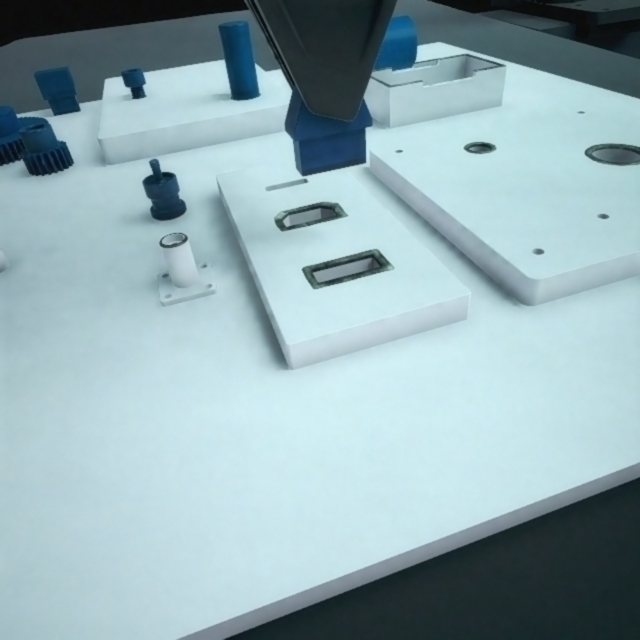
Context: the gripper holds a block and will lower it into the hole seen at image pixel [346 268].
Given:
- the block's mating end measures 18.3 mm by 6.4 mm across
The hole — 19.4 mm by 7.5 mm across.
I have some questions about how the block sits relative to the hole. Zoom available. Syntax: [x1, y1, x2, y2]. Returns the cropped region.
[220, 130, 450, 360]
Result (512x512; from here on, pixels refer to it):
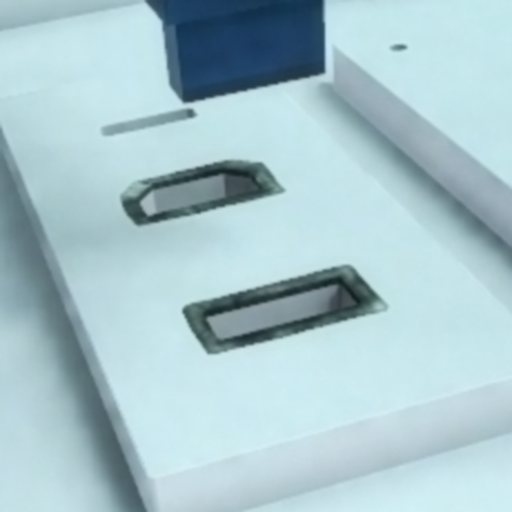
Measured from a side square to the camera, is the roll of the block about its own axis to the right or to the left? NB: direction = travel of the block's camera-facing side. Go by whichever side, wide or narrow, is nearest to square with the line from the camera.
right
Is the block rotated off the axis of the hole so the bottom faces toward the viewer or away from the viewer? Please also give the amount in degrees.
away, 1°
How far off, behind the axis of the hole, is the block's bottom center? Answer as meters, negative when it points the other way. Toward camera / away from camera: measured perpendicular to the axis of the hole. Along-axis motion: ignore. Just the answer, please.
0.013
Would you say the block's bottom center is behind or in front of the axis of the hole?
behind
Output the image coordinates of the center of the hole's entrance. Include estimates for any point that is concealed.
(281, 307)
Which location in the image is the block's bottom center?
(247, 79)
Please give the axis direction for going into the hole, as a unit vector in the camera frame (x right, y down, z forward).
[0.09, 0.78, 0.62]
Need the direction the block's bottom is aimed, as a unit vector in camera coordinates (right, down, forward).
[0.08, 0.77, 0.63]
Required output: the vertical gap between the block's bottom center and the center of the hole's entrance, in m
0.025 m
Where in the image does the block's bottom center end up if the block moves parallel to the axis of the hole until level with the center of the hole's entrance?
(261, 257)
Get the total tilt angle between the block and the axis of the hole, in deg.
1°
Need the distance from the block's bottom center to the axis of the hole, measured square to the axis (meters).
0.013 m
